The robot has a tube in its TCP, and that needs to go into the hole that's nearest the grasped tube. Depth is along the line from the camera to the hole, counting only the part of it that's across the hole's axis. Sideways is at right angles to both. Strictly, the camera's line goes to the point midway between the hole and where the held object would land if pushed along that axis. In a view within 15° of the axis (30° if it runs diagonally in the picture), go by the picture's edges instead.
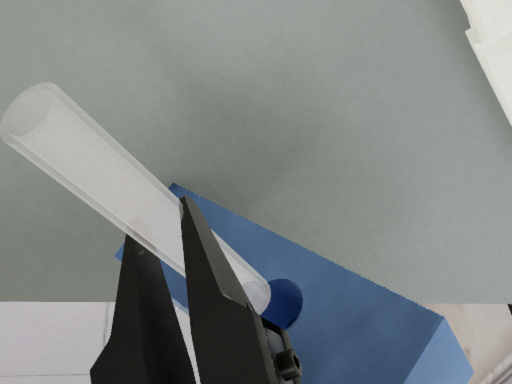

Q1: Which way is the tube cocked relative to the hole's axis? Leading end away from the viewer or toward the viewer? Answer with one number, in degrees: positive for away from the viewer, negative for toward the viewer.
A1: 5
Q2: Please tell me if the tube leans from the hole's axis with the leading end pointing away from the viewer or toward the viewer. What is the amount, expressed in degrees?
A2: 5 degrees away
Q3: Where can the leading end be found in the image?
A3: (249, 297)
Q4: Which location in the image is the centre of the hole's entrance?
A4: (275, 305)
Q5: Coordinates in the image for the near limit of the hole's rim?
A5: (293, 323)
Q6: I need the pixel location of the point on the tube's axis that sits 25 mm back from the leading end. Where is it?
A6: (207, 261)
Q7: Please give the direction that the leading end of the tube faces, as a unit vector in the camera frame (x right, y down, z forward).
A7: [0.42, 0.49, 0.76]
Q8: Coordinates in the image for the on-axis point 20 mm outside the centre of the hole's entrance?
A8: (244, 273)
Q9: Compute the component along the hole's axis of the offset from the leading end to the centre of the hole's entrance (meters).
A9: 0.012
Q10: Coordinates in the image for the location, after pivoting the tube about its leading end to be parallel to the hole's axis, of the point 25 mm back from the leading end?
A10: (205, 253)
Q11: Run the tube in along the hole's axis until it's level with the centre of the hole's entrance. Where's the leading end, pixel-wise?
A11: (267, 314)
